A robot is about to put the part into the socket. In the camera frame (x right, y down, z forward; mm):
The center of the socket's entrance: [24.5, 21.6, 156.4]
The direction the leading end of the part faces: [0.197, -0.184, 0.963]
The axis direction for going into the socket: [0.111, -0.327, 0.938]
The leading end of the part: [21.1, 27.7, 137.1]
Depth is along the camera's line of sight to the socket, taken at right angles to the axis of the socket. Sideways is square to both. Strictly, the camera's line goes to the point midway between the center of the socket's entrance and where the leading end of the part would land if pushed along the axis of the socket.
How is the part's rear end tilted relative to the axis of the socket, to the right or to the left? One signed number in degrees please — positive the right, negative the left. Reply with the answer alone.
-4

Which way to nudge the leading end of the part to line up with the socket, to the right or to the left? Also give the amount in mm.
Right, 1.1 mm

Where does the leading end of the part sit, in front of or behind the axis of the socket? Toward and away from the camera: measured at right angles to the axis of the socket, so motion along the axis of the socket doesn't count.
In front

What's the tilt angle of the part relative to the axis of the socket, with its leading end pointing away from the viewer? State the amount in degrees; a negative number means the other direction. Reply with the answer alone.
+9
